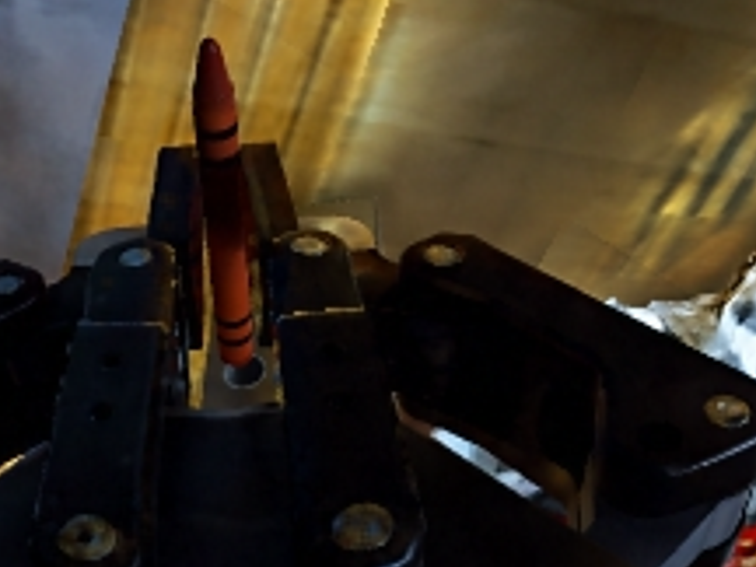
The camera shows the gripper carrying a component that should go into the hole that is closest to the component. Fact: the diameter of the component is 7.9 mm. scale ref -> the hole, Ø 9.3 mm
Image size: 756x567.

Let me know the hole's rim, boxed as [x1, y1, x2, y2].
[225, 355, 264, 386]

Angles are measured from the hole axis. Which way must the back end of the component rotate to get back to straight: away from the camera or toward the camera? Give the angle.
Away from the camera, 3°

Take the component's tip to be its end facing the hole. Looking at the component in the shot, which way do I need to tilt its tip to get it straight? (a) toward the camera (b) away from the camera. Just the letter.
a

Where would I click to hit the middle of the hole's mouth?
(244,371)

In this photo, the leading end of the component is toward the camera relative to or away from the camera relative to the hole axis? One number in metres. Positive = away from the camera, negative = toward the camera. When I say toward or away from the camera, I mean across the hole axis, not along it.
-0.002

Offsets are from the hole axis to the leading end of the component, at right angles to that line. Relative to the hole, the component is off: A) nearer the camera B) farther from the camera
A

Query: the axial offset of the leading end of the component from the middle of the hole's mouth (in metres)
0.009 m

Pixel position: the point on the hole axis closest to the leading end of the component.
(237,348)

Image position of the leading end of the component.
(236,354)

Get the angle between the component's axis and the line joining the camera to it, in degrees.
38°

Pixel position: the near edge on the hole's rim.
(249,385)

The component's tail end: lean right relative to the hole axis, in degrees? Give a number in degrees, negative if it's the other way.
8

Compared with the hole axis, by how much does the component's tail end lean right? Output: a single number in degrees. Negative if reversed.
8

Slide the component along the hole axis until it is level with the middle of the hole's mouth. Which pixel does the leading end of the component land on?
(243,377)
